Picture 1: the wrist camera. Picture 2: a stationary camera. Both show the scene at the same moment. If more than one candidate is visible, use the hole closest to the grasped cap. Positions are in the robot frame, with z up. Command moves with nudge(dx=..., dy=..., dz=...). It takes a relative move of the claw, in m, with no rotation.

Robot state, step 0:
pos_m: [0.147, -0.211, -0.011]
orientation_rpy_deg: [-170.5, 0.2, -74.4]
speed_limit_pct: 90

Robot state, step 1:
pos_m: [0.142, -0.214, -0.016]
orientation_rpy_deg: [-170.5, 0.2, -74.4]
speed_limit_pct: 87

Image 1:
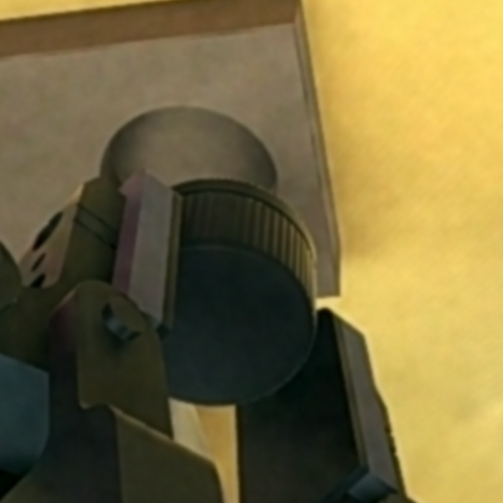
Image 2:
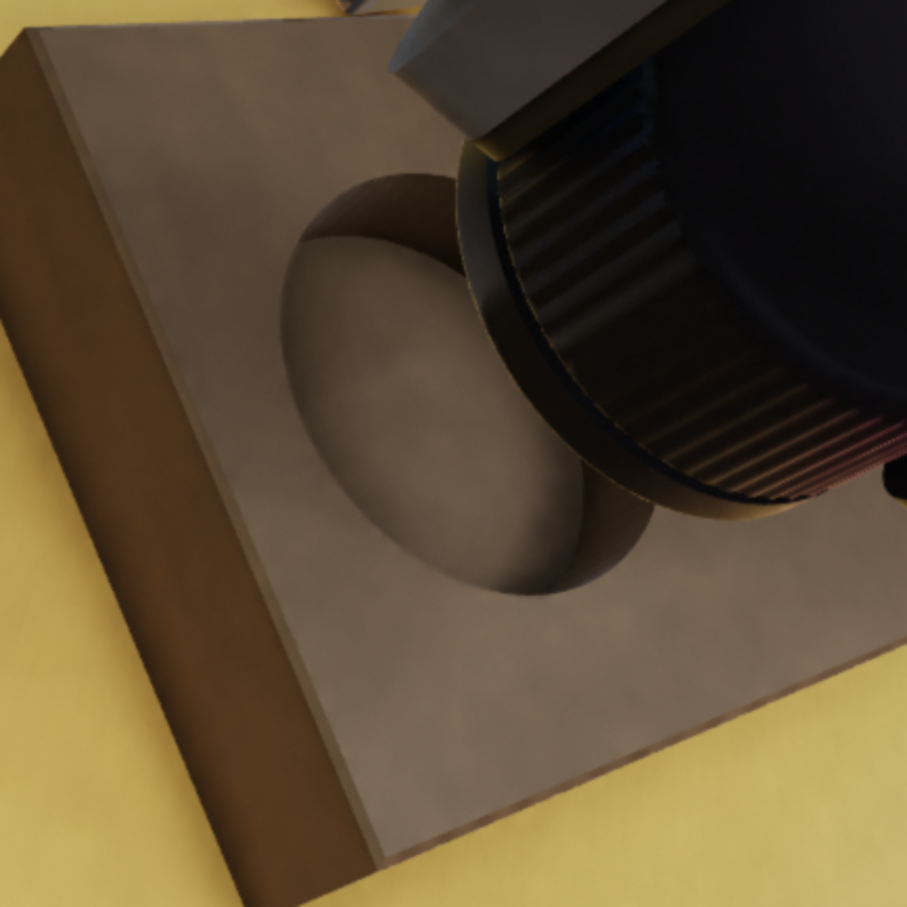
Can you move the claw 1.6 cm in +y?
nudge(dx=0.000, dy=0.016, dz=0.000)

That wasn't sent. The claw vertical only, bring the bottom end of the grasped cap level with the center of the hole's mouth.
nudge(dx=0.000, dy=0.000, dz=-0.029)
